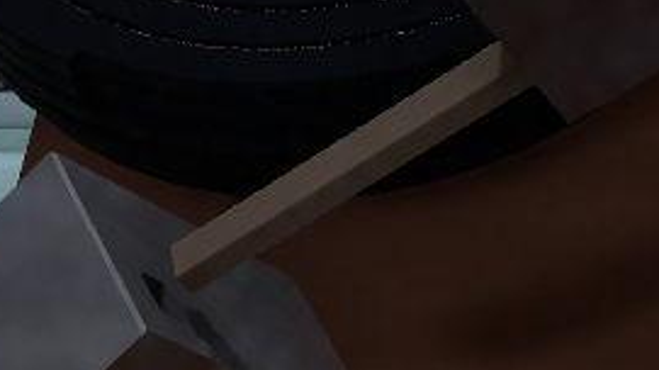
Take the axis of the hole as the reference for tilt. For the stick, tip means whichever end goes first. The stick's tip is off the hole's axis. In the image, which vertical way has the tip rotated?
Up
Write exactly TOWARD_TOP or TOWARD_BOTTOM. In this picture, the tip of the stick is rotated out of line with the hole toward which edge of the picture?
TOWARD_TOP
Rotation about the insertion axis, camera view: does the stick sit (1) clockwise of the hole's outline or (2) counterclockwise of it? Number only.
1
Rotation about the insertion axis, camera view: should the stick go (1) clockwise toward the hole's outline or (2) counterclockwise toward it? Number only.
2
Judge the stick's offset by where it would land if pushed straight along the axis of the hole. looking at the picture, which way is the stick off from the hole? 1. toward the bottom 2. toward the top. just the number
2
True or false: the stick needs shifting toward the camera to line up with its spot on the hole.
True
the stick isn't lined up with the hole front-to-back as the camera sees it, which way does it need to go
forward, toward the camera
